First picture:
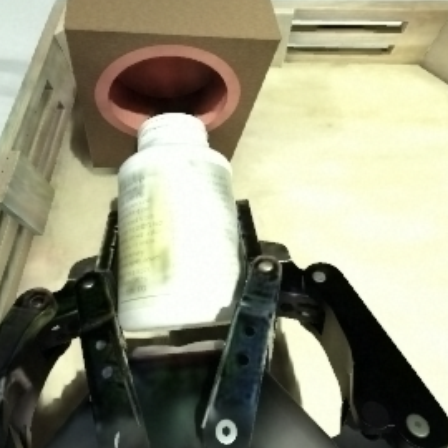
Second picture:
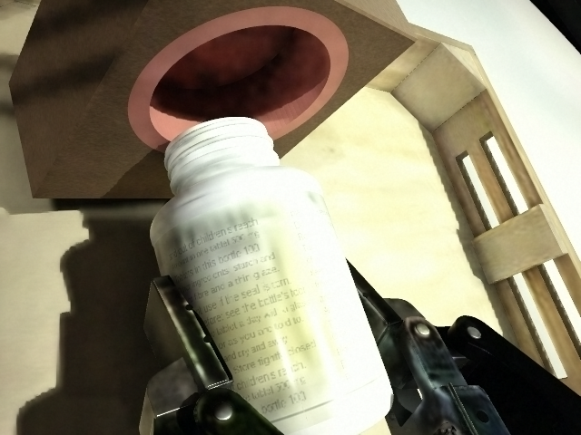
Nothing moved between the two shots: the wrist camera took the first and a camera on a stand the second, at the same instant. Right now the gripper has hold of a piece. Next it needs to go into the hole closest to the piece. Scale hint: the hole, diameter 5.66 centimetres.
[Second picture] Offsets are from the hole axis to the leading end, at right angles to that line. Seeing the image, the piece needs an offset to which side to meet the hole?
The right
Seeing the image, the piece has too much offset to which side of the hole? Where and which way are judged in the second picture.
The left
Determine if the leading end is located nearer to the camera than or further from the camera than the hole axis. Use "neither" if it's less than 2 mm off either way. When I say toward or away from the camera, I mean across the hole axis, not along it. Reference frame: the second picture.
Further
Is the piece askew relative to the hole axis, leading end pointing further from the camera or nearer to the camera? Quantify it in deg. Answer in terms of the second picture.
3 deg nearer
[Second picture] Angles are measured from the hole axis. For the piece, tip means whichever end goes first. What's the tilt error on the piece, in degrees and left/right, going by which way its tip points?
3° right
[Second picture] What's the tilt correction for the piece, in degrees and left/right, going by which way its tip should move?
3° left
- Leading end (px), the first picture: x=172, y=131
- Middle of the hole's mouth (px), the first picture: x=169, y=100
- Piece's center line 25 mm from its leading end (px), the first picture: x=175, y=174
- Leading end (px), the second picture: x=217, y=144
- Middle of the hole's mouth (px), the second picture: x=243, y=97
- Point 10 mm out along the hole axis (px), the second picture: x=254, y=124
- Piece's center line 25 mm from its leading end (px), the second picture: x=237, y=212
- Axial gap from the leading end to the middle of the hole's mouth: 2.5 mm
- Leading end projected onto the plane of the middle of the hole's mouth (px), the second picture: x=214, y=137
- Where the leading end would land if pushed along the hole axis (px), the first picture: x=172, y=127
